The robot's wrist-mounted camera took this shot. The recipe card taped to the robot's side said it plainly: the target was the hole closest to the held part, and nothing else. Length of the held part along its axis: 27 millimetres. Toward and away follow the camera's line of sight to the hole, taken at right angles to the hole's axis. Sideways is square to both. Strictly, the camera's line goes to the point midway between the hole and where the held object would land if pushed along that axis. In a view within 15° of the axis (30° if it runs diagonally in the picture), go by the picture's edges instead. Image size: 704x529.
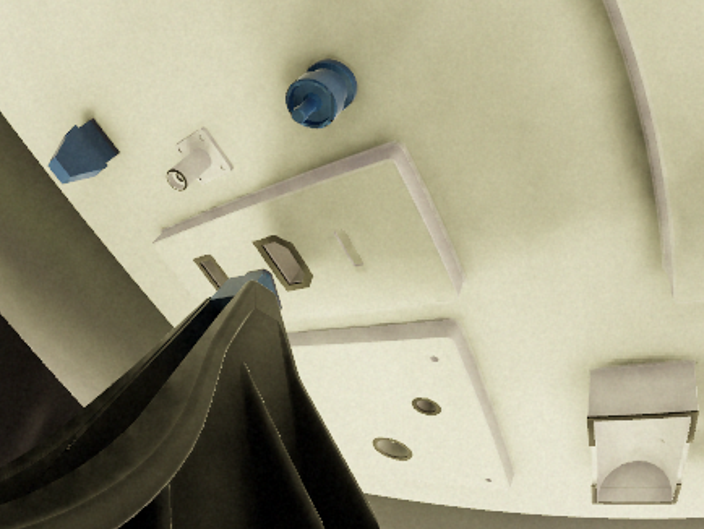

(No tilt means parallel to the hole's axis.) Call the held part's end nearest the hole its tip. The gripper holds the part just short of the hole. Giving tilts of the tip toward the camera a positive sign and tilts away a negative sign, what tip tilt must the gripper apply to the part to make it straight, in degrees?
+25°
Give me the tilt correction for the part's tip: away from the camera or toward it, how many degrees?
Toward the camera, 25°
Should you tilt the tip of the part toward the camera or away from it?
toward
